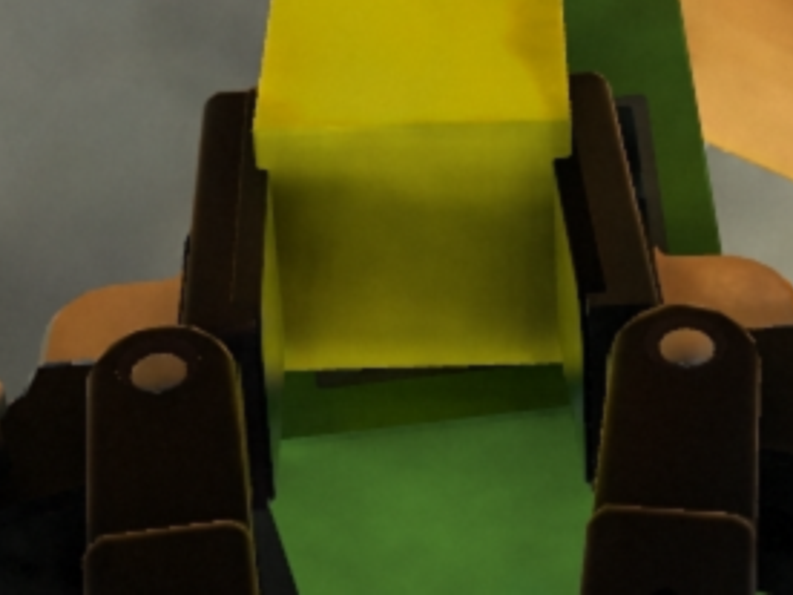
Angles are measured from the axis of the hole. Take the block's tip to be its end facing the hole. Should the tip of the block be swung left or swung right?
It should be swung right.

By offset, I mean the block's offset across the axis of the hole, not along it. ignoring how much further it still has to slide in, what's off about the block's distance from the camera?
it's too close

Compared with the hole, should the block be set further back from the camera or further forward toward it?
Further back

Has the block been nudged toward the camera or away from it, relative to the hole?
Toward it

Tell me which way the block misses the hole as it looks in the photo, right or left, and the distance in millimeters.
Left, 7.4 millimeters

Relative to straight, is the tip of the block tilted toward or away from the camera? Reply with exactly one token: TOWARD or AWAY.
TOWARD
